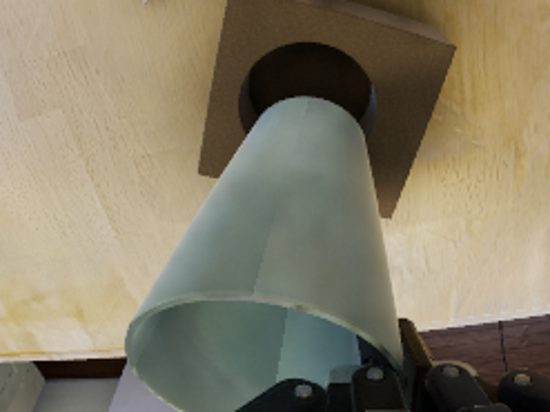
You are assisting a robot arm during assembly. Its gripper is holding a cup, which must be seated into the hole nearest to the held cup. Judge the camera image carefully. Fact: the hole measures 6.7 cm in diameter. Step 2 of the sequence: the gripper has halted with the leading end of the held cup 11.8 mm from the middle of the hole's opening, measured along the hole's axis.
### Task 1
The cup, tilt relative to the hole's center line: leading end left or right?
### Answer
Right
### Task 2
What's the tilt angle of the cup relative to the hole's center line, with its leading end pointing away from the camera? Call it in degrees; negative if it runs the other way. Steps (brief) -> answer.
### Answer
Leading end at [308, 145]
50 mm back along its center line: [294, 215]
If it were straight, that would be at [303, 198]
The difference has a component of 19.2 px away from the camera
At about 2.17 px/mm, that's 19.2 / 2.17 = 8.8 mm
Its tail end leans asin(8.8 / 50) = 10° that way, so its leading end points towards the camera
Answer: -10
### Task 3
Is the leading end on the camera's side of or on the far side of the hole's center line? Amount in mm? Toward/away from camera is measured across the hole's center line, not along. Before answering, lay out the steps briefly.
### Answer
Leading end at [308, 145], hole at [306, 108]
Gap along the axis ≈ 11.8 mm
Pushed straight in, it lands at [309, 136]
Its miss has a component of 26.8 px away from the camera
Scale that way ≈ 1.88 px/mm
Offset = 26.8 / 1.88 = 14.3 mm
Answer: 14.3 mm to the far side
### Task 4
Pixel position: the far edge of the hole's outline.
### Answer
[300, 169]
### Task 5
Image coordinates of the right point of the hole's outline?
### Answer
[375, 117]
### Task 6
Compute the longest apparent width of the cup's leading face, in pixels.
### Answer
114
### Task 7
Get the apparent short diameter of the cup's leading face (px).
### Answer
93
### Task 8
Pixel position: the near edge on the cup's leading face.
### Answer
[313, 96]
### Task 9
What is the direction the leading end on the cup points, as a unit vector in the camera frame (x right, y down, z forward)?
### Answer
[0.13, -0.73, 0.67]
